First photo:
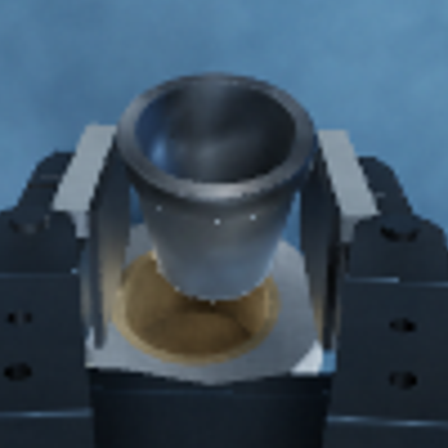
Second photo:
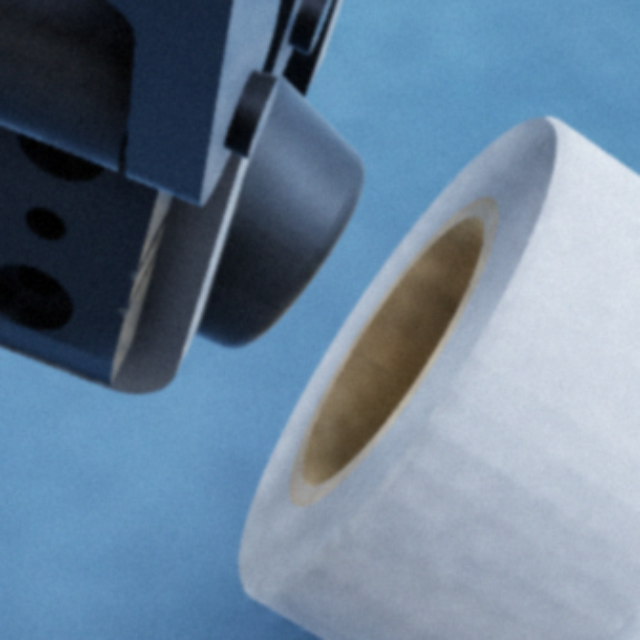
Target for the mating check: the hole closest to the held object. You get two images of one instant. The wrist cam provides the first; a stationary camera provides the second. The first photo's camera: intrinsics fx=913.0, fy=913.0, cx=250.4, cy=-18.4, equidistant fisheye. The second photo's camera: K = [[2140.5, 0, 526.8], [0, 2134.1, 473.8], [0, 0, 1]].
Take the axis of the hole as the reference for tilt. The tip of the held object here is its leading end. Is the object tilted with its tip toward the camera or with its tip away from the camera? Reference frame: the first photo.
It's tilted 2.9° with its tip away from the camera.
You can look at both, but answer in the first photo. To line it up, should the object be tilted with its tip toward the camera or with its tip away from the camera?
Tilt it 2.9° with its tip toward the camera.
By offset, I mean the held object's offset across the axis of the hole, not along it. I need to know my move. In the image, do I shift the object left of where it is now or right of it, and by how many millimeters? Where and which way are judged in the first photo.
Left of it, 3.6 mm
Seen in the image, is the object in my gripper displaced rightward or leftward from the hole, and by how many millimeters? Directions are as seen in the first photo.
Rightward, 3.6 mm
